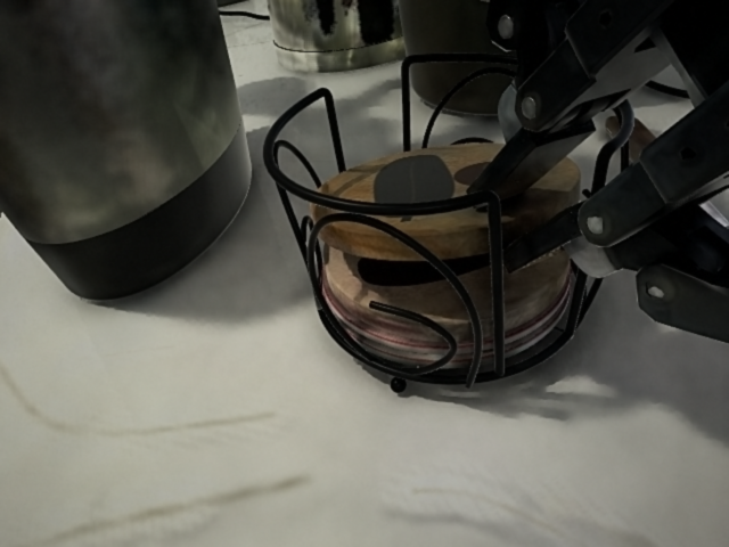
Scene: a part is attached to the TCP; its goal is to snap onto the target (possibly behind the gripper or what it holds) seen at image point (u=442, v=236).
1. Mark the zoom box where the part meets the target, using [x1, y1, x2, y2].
[300, 10, 720, 430]
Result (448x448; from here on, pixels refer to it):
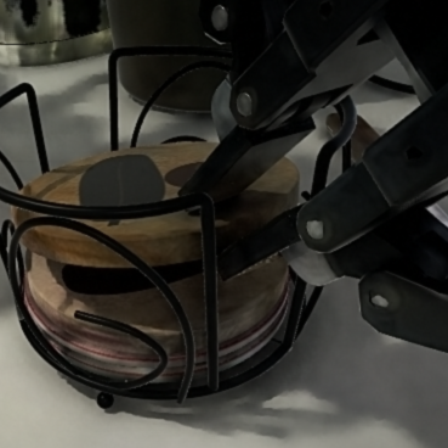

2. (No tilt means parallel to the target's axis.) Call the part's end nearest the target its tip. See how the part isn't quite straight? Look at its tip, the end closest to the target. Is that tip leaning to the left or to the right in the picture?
Right

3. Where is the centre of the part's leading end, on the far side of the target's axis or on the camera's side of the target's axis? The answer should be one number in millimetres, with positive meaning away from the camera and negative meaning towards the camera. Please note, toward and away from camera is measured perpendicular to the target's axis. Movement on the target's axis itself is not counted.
1

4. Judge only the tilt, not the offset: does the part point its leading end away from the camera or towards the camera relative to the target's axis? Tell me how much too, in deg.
towards, 11 degrees
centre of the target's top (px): (151, 242)
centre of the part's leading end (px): (150, 205)
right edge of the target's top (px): (288, 236)
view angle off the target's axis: 55 degrees
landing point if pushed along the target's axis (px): (151, 241)
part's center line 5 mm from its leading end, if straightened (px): (150, 193)
